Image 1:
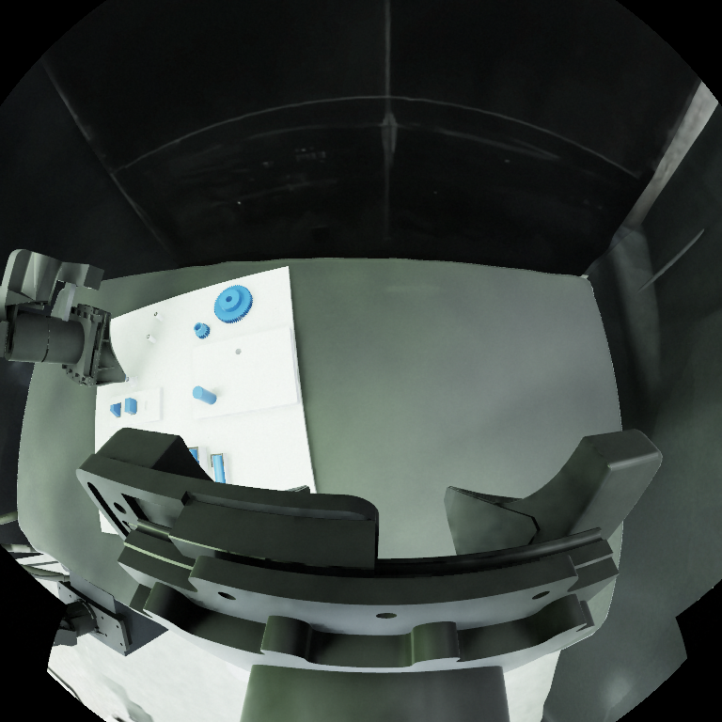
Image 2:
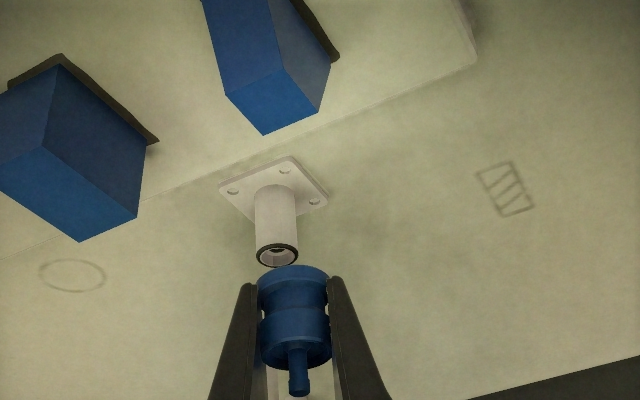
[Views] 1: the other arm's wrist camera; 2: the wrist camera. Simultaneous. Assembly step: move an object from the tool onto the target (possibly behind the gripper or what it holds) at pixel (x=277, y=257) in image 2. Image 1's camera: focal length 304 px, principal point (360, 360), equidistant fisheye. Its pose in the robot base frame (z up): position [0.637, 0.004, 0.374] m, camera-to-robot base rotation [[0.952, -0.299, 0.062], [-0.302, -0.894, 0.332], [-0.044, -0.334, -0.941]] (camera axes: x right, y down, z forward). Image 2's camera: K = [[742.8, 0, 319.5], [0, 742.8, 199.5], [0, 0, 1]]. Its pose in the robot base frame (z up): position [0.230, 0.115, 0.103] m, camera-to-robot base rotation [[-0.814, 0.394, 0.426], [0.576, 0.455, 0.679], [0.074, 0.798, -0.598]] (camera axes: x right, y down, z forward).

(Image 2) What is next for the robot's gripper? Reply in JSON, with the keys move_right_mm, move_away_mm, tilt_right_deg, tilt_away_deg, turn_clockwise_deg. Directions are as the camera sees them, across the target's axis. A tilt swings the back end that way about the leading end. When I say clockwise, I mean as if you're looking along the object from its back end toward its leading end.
{"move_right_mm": -2.8, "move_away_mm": 0.4, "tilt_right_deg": 0, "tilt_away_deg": 1, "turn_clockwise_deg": 0}
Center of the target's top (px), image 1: (127, 379)
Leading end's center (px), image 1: (123, 377)
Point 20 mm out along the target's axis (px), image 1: (118, 375)
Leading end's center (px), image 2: (292, 283)
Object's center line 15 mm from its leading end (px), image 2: (297, 355)
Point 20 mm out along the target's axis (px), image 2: (281, 350)
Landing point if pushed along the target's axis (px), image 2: (291, 255)
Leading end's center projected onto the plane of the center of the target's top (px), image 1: (126, 379)
